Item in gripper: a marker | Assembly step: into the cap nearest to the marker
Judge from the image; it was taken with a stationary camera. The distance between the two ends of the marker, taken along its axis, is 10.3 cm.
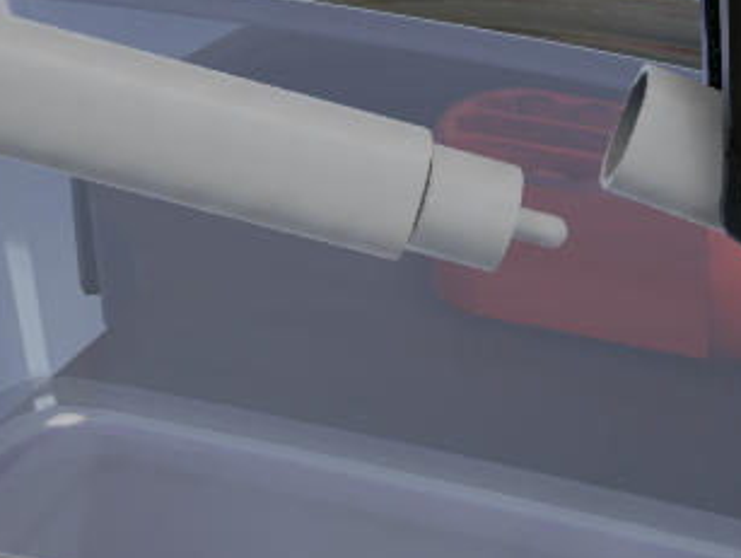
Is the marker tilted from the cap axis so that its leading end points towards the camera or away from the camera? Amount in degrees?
Away, 6°

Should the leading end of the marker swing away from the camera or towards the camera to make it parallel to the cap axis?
Towards

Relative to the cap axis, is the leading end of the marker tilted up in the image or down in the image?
Up

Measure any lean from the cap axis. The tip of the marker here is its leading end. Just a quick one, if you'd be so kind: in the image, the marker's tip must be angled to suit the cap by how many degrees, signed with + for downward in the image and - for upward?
+5°

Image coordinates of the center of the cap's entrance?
(625, 125)

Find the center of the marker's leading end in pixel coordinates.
(566, 235)

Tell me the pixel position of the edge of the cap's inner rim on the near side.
(634, 127)

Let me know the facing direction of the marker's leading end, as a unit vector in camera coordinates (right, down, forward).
[0.95, 0.25, 0.18]

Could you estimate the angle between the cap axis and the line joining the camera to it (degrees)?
82°

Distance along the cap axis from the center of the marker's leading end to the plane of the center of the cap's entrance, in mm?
1.8 mm

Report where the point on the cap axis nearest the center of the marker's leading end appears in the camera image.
(608, 119)

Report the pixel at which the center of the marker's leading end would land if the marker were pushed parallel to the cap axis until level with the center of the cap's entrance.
(584, 242)

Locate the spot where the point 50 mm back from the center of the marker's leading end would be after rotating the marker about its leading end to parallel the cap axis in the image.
(70, 50)

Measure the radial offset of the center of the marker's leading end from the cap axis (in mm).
11.8 mm
